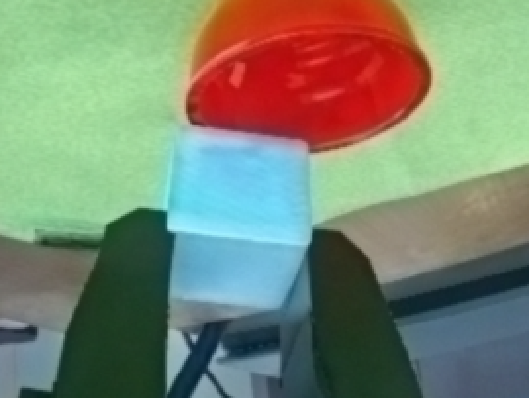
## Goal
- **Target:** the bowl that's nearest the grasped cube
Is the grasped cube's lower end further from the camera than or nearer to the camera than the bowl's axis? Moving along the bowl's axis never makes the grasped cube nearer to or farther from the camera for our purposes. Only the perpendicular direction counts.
Further
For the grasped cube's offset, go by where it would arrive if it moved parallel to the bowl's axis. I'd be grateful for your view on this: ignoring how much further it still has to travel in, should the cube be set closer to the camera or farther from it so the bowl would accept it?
closer
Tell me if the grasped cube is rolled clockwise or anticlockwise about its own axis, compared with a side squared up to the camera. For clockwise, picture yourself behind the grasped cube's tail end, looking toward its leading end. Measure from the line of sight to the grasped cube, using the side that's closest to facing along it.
Clockwise
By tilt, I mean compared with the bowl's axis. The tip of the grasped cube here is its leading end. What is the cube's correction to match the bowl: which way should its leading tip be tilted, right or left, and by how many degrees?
Left, 5 degrees
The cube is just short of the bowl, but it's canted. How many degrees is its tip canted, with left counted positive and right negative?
-5°
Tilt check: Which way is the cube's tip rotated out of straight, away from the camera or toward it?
The tip is rotated 15° away from the camera.
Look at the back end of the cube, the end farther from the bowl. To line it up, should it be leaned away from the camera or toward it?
Away
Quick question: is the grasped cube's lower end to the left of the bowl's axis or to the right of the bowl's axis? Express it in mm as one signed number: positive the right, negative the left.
-16
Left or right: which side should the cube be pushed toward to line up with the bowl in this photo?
right
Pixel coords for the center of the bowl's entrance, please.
x=310, y=102
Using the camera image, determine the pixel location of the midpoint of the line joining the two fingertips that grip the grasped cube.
x=228, y=262
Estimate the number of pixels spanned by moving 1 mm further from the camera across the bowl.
2.5
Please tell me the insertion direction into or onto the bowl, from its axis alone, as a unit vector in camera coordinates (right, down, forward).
[-0.12, -0.81, 0.58]
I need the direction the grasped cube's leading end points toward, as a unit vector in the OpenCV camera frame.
[-0.01, -0.64, 0.77]
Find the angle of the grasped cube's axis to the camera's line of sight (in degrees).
52
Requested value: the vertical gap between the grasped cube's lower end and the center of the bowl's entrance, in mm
9
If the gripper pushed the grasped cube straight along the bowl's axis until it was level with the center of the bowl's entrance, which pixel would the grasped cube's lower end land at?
x=229, y=129
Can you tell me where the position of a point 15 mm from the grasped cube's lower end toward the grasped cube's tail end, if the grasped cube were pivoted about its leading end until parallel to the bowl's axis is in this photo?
x=240, y=242
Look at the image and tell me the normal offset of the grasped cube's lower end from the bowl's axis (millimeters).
18
